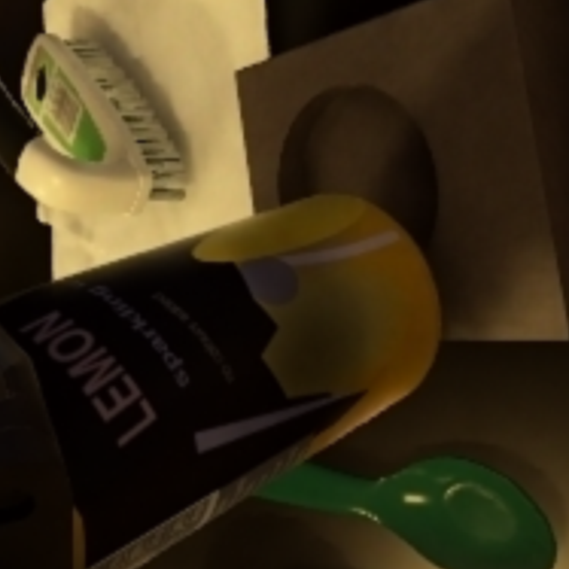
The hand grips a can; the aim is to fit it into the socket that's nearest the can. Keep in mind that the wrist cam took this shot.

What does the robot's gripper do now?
Tilt the can's back end 9° up in the image, pivoting on its leading end. Move the can 27 mm up in the image and 4 mm away from the camera. Then push it straight in.
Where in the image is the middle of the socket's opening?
(350, 189)
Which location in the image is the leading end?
(367, 288)
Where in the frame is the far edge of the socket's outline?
(279, 204)
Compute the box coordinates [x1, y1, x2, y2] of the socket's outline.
[278, 83, 437, 296]
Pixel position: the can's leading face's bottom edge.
(390, 372)
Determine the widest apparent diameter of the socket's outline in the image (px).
213
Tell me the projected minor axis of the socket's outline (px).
159
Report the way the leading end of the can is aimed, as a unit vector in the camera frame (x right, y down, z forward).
[0.72, -0.18, 0.67]
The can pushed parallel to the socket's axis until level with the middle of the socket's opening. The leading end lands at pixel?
(378, 285)
